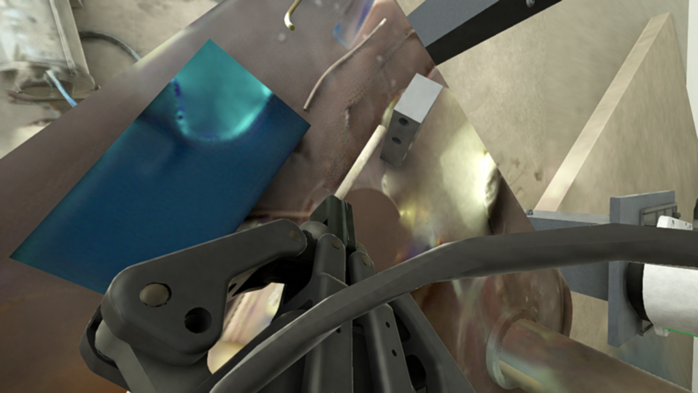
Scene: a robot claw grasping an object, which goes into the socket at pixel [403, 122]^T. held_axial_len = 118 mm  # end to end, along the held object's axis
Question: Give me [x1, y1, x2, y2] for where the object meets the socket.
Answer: [320, 70, 430, 180]
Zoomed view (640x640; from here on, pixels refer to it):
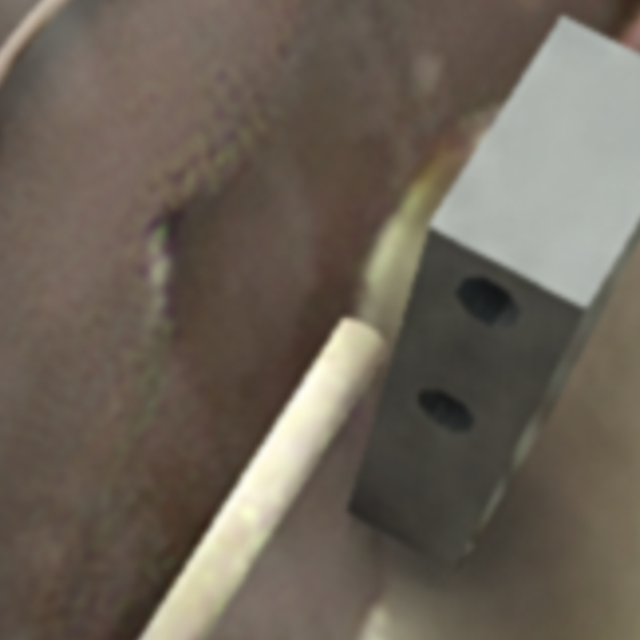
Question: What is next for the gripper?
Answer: Swing the object's rear end 10° towards the camera, pivoting on its leading end. Move the object 9 mm right and 5 mm away from the camera. Then push it straight in.
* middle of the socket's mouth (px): x=487, y=302
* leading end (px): x=365, y=335
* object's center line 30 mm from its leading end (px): x=206, y=586
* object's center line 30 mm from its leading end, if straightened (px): x=212, y=574
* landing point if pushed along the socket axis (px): x=431, y=231
